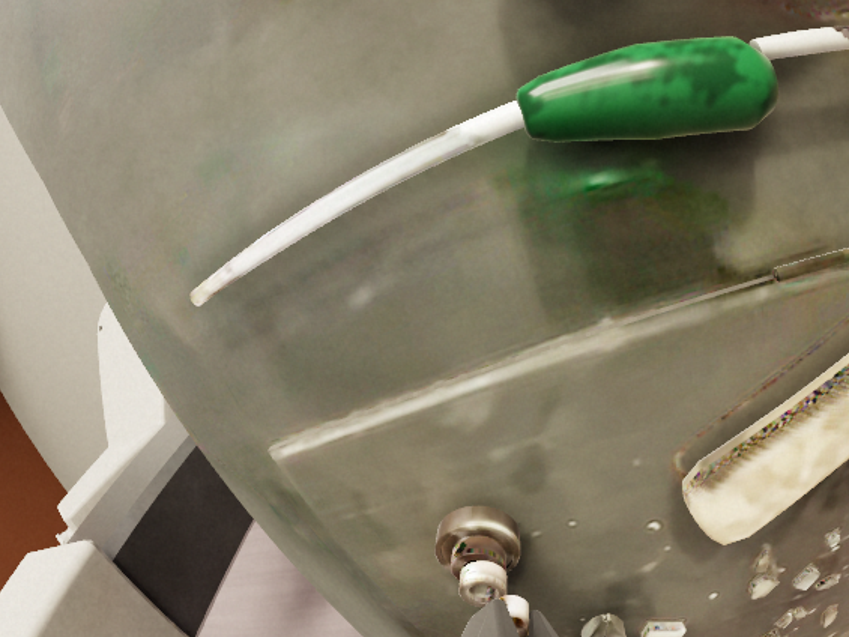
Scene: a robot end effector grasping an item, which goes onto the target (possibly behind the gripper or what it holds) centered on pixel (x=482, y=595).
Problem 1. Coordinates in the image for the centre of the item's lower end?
[511, 604]
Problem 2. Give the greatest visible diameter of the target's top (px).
48 px
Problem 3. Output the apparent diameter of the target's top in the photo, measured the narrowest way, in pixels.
28 px
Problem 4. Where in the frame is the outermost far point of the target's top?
[482, 608]
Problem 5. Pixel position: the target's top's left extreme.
[458, 594]
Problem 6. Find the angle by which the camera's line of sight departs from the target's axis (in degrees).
54°
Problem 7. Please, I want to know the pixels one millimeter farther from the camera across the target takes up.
1.7
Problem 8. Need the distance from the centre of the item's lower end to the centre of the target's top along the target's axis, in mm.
3.7 mm
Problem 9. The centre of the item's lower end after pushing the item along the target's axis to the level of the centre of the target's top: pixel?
[511, 595]
